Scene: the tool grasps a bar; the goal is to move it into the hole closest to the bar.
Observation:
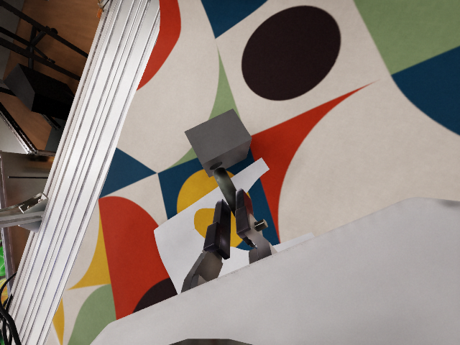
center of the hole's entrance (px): [216, 166]
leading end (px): [217, 168]
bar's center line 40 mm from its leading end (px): [234, 200]
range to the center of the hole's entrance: 17.9 cm
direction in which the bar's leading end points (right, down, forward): [-0.47, -0.86, 0.20]
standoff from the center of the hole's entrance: 4.0 mm
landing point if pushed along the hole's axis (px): [215, 165]
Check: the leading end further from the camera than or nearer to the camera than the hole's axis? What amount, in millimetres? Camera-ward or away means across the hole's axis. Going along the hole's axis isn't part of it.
Hard to tell from this view: probably between 8.0 mm nearer and 8.0 mm further. A closer look or another angle would help.
